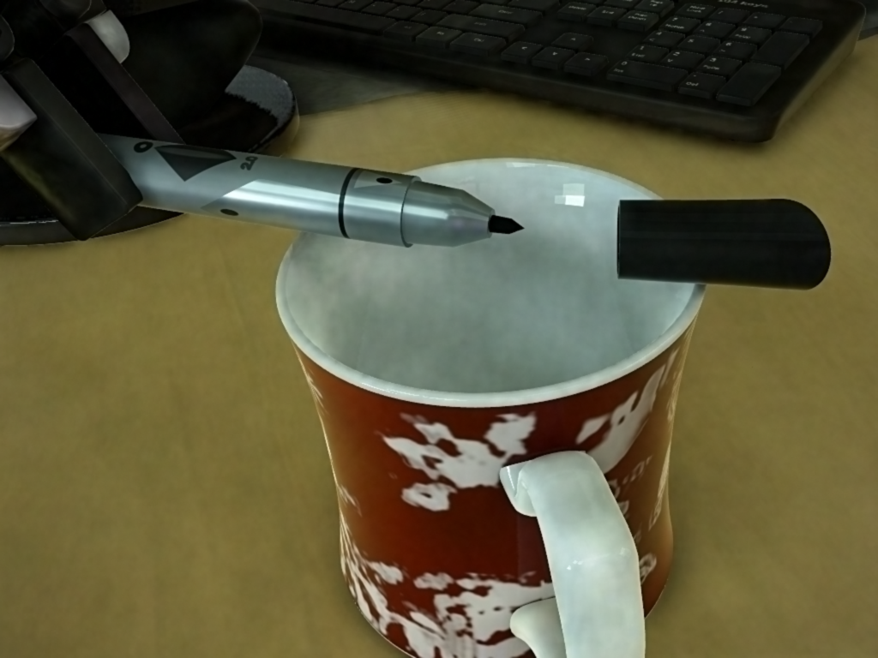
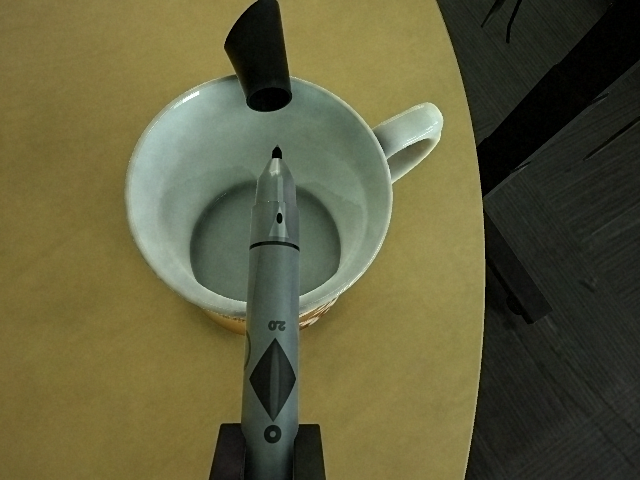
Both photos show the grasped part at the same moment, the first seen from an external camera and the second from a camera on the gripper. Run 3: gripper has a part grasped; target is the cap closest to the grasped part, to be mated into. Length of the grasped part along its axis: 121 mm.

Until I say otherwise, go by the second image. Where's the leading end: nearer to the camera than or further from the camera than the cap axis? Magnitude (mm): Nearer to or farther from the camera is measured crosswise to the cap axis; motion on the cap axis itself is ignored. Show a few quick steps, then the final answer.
The second image: leading end at (277, 144), cap at (269, 99)
The first image: leading end at (524, 228), cap at (618, 240)
Let g be the gap along the axis, d the offset away from the second image's camera, and s the offset to the right in the second image
s ≈ 0.2 mm
In the second image it looks 14.1 mm out along the axis: 0.84 g + 0.55 d = 14.1
In the first image it looks -2.3 mm across the axis (down is positive): 0.89 d + 0.46 s = -2.3
Solving: g = 18.5 mm, d = -2.7 mm
Answer: 2.7 mm nearer
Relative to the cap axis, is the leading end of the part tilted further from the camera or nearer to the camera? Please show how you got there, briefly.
If it were straight, the part would be seen about 62° from end-on
It's seen about 58° from end-on
Its tail end leans 62 - 58 = 4° nearer to the camera, so its leading end points further from the camera
Answer: Further
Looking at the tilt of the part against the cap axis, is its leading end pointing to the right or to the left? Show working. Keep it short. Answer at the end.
Leading end at (277, 144)
50 mm back along its center line: (273, 293)
If it were straight, that would be at (302, 293)
The difference has a component of 28.0 px to the left
At about 3.39 px/mm, that's 28.0 / 3.39 = 8.3 mm
Its tail end leans asin(8.3 / 50) = 10° that way, so its leading end points to the right
Answer: Right
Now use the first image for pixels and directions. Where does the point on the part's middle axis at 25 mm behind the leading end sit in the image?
(408, 211)
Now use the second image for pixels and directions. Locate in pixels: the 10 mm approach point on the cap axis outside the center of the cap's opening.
(273, 125)
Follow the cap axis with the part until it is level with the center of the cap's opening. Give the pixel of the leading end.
(269, 94)
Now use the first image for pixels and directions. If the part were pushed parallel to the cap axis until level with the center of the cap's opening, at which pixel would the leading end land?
(618, 228)
